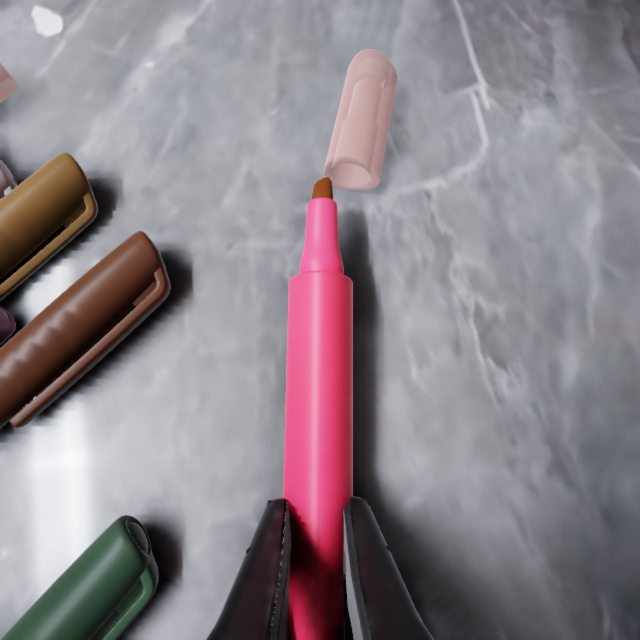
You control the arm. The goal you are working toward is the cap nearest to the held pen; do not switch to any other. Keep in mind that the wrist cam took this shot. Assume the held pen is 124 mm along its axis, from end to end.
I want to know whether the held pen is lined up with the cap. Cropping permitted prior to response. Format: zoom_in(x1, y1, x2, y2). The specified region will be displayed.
zoom_in(200, 10, 430, 240)
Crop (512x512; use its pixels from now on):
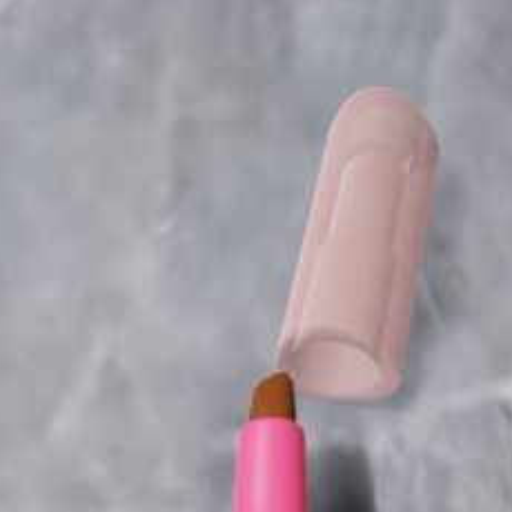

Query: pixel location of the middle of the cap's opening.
(334, 369)

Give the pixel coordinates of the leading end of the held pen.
(276, 370)

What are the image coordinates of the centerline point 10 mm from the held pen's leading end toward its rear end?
(275, 455)

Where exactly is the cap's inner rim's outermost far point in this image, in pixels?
(327, 392)

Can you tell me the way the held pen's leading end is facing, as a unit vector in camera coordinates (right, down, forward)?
[0.01, -0.98, 0.18]

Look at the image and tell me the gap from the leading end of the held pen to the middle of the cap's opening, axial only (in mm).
7.6

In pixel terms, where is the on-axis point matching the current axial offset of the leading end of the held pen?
(322, 424)

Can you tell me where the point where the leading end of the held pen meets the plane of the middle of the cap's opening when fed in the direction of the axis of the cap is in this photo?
(290, 312)

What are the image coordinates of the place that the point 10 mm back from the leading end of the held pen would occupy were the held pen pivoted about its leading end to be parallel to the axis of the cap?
(259, 450)

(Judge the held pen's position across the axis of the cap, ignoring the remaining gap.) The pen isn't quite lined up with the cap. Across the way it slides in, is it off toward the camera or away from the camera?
toward

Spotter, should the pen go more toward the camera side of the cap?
No

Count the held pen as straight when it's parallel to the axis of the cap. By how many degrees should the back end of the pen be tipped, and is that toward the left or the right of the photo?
11°, toward the left.

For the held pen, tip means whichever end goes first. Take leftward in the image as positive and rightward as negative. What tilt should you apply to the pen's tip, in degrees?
-11°
